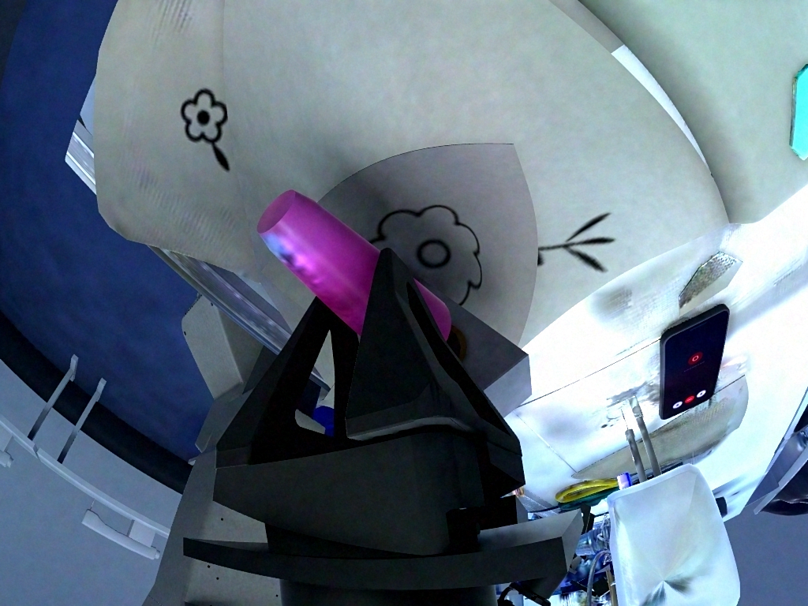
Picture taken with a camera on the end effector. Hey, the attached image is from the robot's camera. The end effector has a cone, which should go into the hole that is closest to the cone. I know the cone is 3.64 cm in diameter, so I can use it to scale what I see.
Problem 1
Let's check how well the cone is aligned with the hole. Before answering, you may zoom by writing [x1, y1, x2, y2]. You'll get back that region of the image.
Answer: [180, 140, 560, 520]
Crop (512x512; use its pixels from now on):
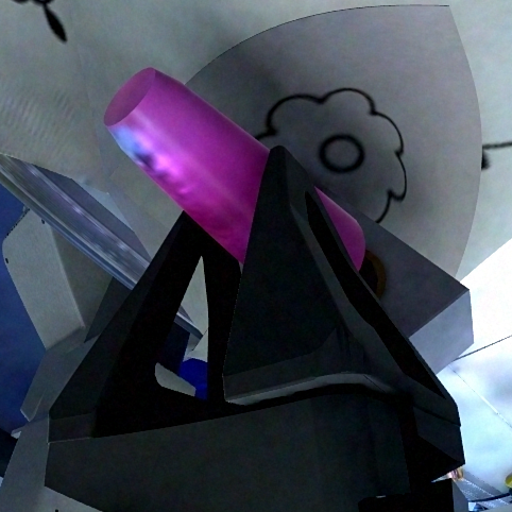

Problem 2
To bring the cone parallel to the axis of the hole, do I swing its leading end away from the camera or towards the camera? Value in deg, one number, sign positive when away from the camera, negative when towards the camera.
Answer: -11

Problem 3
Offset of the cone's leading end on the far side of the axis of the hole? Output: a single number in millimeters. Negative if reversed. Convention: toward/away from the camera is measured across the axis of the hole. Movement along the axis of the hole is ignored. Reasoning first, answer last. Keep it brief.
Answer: Leading end at [316, 257], hole at [326, 286]
Gap along the axis ≈ 18.0 mm
Pushed straight in, it lands at [330, 291]
Its miss has a component of 5.9 px towards the camera
Scale that way ≈ 1.93 px/mm
Offset = 5.9 / 1.93 = 3.1 mm
Answer: -3.1

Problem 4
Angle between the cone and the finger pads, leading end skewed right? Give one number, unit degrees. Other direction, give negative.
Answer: 2

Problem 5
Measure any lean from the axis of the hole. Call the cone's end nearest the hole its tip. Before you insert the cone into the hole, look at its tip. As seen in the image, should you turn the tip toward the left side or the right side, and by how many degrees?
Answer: The left side, 17 degrees
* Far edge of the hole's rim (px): [313, 255]
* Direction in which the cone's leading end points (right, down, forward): [0.52, 0.48, 0.70]
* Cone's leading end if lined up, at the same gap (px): [312, 252]
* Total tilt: 21°
